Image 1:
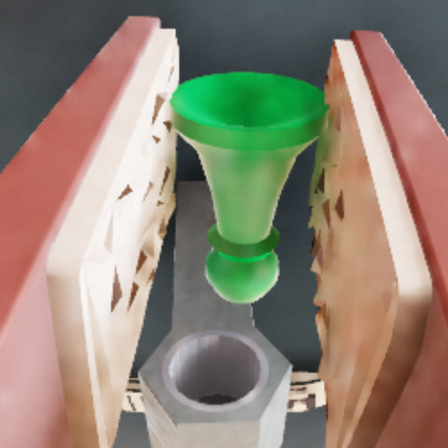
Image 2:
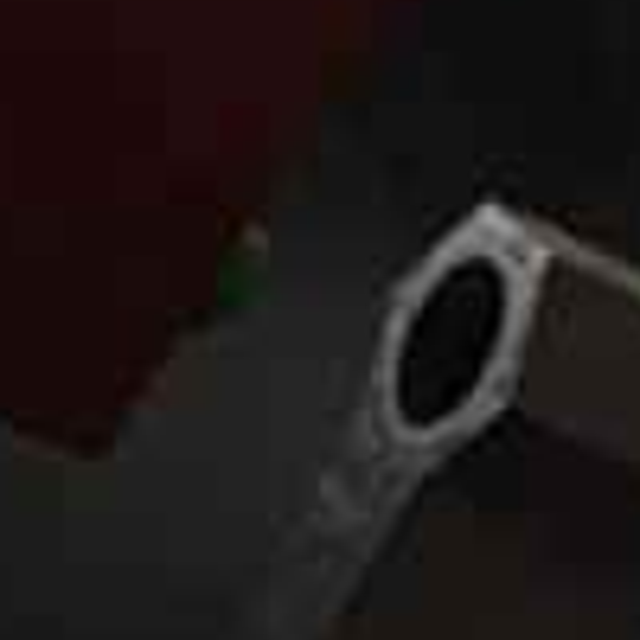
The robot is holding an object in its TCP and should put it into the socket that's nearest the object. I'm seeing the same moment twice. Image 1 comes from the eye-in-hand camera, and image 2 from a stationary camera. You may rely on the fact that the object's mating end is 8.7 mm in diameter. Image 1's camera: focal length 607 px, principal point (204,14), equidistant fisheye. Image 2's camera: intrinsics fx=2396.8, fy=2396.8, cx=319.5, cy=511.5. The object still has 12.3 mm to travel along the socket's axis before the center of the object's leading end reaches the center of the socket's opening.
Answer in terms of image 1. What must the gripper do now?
Swing the object's rear end 7 degrees towards the camera, pivoting on its leading end. Move the object 3 mm left and 3 mm towards the camera. Then push it straight in.
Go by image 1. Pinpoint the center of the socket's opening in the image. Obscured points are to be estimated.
(215,368)
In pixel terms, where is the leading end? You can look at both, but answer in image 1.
(240,293)
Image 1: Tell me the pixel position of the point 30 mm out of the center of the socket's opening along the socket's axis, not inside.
(211,198)
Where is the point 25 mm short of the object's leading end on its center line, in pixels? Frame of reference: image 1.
(249,109)
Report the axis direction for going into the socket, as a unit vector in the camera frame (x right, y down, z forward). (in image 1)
[0.02, 0.94, 0.35]
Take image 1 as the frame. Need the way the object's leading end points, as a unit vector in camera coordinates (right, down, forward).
[-0.01, 0.97, 0.23]
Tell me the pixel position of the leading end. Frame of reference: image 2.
(258,287)
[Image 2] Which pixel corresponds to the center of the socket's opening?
(448,341)
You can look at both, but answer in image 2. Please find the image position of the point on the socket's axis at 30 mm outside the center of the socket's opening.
(49,155)
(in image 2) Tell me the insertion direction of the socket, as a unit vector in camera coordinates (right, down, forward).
[0.81, 0.33, 0.47]
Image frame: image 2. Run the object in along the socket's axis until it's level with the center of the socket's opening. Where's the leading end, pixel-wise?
(410,356)
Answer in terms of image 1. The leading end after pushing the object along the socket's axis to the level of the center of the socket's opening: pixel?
(239,352)
